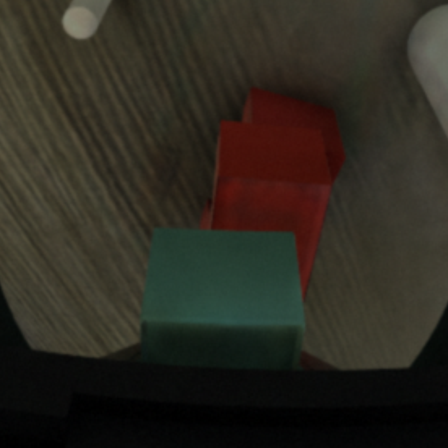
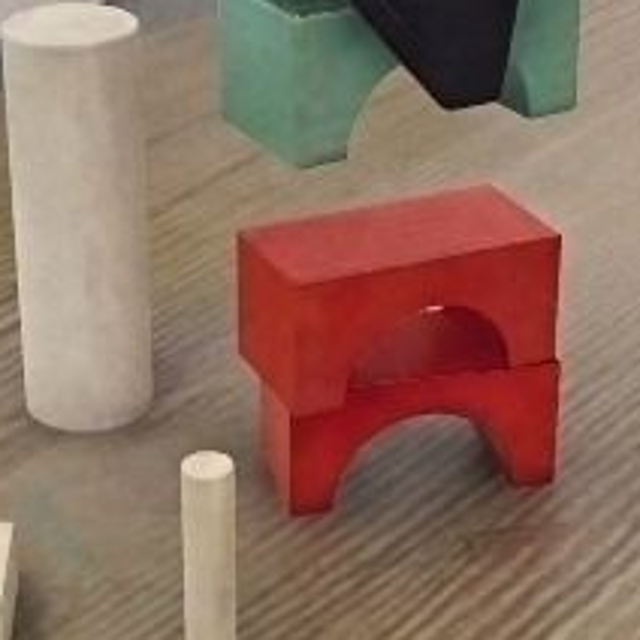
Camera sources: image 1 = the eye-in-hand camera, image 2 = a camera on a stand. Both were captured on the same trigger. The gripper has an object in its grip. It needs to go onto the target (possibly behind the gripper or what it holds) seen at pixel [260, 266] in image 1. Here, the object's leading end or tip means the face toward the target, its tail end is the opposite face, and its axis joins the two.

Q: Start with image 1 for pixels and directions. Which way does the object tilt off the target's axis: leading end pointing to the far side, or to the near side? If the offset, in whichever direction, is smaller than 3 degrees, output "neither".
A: neither

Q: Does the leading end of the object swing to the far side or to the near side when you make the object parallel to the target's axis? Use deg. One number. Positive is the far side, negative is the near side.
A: -1

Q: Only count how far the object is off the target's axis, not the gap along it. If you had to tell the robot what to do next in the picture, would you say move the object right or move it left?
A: I'd say move it right.

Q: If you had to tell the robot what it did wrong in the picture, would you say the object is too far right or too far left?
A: I'd say it's too far left.

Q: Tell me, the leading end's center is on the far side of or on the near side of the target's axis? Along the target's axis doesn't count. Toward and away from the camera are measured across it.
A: Near side

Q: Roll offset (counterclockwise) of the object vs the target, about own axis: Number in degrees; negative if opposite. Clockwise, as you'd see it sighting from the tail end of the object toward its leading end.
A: +4

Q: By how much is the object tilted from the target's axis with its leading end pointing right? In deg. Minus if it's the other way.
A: -1
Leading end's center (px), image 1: (219, 325)
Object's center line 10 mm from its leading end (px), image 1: (218, 355)
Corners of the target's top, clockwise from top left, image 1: (216, 175), (334, 185), (295, 339), (196, 332)
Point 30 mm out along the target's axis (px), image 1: (262, 347)
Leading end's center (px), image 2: (399, 115)
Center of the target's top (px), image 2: (400, 231)
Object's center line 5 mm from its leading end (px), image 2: (400, 90)
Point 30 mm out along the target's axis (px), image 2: (404, 90)
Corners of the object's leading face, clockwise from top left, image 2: (219, 120), (489, 65), (577, 110), (296, 172)
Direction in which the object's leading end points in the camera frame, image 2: [0.01, 0.90, 0.43]
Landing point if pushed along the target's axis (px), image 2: (395, 258)
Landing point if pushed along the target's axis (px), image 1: (222, 245)

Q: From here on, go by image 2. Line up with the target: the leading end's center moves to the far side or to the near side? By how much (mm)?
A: Far side, 13.1 mm

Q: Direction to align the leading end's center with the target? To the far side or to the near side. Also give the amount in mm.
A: Far side, 13.1 mm
